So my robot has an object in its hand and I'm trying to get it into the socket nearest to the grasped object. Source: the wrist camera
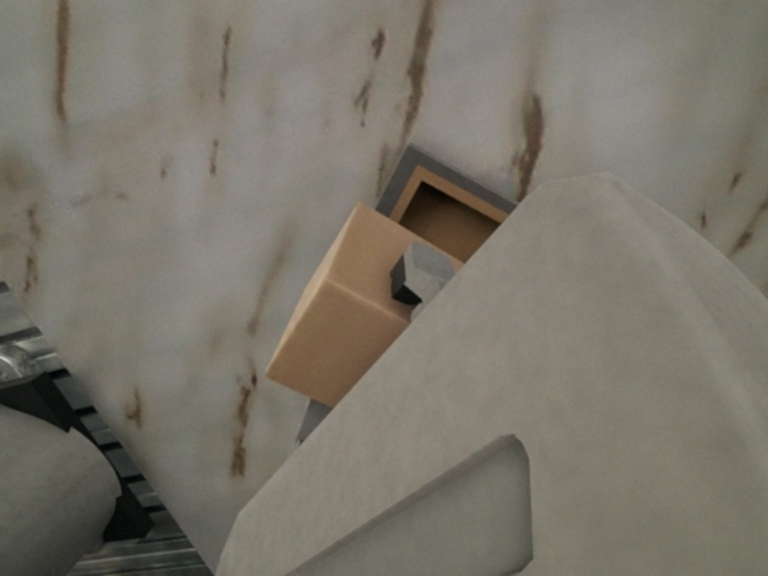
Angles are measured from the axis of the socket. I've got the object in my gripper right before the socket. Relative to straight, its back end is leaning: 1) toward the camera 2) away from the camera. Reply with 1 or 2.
2
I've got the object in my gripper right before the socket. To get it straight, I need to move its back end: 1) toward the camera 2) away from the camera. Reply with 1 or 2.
1
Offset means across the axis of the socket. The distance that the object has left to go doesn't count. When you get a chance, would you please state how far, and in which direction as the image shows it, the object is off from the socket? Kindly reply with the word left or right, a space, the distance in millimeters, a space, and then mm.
left 30.0 mm
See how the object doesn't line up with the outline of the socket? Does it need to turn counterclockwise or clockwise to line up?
counterclockwise
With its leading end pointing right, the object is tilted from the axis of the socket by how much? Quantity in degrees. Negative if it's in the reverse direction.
0.6
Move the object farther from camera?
No
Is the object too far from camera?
Yes
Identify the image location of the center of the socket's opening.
(442, 257)
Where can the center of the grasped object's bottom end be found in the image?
(383, 278)
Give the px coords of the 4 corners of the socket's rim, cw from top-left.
(421, 179), (523, 235), (461, 326), (368, 278)
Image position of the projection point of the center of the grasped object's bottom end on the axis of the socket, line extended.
(444, 277)
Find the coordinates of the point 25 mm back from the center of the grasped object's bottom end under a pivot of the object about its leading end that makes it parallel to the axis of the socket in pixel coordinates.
(376, 299)
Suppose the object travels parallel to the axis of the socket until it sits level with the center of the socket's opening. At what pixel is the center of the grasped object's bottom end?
(388, 259)
